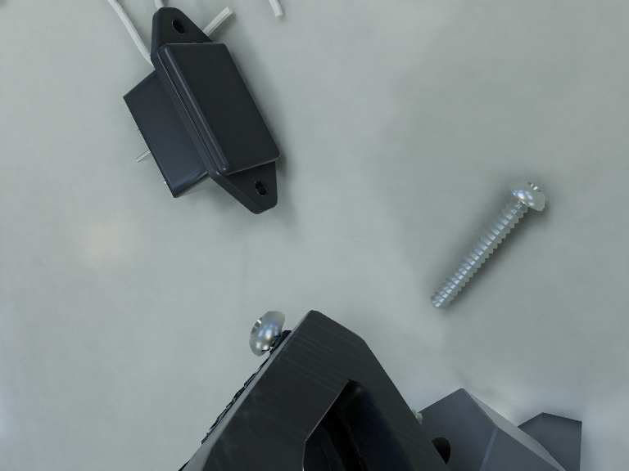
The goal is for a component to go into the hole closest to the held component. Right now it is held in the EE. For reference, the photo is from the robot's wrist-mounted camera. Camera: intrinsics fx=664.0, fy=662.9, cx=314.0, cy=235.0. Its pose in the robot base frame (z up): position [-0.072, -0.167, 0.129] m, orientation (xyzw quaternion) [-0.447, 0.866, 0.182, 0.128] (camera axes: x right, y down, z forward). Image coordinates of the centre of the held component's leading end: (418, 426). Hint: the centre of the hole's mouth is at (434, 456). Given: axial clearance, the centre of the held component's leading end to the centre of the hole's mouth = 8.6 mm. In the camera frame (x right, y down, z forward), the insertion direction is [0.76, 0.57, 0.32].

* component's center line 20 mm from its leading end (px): (325, 368)
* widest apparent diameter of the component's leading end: 24 px
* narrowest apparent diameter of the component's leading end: 12 px
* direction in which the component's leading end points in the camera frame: [0.80, 0.54, 0.24]
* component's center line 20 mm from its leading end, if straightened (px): (331, 368)
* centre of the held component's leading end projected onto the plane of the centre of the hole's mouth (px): (453, 450)

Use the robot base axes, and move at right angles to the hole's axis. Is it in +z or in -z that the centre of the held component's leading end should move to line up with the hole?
-z

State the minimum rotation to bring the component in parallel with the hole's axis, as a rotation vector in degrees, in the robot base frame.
[3, -3, -4]

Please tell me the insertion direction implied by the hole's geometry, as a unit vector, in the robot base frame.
[-0.88, -0.11, -0.47]

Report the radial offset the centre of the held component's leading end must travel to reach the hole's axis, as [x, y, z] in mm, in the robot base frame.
[0.0, 4.4, -1.0]

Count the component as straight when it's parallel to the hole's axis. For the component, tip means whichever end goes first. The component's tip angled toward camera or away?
toward

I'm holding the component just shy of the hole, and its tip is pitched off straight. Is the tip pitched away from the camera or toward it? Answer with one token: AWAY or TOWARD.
TOWARD

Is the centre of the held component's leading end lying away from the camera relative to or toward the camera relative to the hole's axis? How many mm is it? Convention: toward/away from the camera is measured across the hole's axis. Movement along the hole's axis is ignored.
3.5 mm toward

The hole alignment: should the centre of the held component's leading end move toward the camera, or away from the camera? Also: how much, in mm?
3.5 mm away
